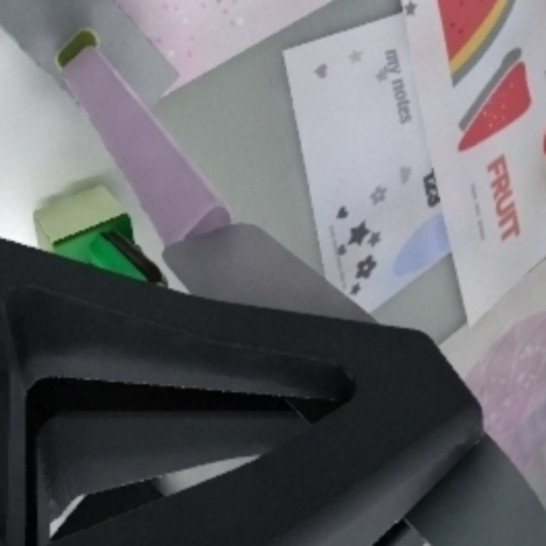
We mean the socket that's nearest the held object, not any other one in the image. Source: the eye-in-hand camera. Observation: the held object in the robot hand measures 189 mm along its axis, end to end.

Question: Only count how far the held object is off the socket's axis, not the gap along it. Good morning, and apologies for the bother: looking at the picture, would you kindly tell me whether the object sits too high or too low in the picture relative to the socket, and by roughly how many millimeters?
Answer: Too low, by 2.7 mm
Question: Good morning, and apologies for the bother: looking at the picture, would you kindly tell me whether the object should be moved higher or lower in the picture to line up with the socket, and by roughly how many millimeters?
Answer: Higher, by 2.7 mm
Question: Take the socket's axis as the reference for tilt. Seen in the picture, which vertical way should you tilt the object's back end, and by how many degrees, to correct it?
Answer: Up, 4°
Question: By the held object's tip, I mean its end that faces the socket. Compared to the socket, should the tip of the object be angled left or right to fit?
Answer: Left.
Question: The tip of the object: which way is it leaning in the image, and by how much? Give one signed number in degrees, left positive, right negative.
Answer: -7°
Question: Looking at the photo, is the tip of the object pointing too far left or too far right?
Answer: It's pointing too far right.
